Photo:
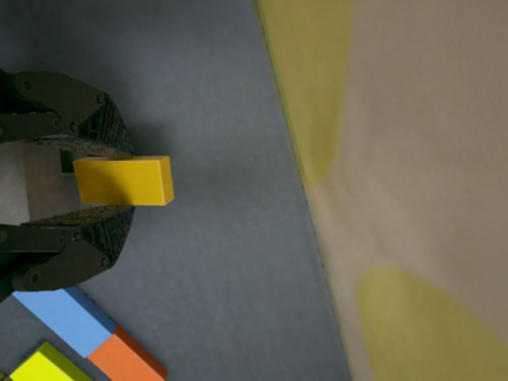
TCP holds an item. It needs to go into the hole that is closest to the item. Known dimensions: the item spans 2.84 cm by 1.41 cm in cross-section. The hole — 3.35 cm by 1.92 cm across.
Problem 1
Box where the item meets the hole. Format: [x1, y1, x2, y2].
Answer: [20, 80, 210, 270]
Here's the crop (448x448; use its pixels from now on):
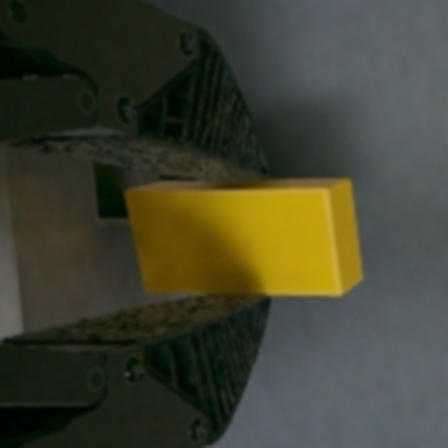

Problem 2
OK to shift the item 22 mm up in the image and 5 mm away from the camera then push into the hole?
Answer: No. Tilt the item's rear end 7° away from the camera, pivoting on its leading end. Turn it 11° clockwise, as seen from its rear end. Then make that move, and slide it straight in.

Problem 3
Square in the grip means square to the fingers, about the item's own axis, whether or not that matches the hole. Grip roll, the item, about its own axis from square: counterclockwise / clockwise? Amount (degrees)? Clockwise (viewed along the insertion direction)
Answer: counterclockwise, 14°

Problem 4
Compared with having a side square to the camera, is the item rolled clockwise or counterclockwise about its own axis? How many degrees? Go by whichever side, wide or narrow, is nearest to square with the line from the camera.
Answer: counterclockwise, 15°

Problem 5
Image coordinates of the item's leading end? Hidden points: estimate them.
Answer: (152, 236)

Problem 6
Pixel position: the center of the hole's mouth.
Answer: (116, 159)

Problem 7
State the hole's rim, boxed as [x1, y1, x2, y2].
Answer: [86, 93, 143, 220]

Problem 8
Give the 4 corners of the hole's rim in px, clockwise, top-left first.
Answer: (86, 93), (133, 102), (143, 218), (98, 220)

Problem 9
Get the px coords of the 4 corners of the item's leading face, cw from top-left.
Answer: (121, 190), (159, 180), (179, 277), (144, 293)

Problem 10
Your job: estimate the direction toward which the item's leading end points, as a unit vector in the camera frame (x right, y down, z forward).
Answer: [-0.99, -0.01, 0.17]

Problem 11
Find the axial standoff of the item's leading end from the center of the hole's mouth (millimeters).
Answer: 11 mm

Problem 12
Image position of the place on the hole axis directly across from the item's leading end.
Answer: (155, 158)
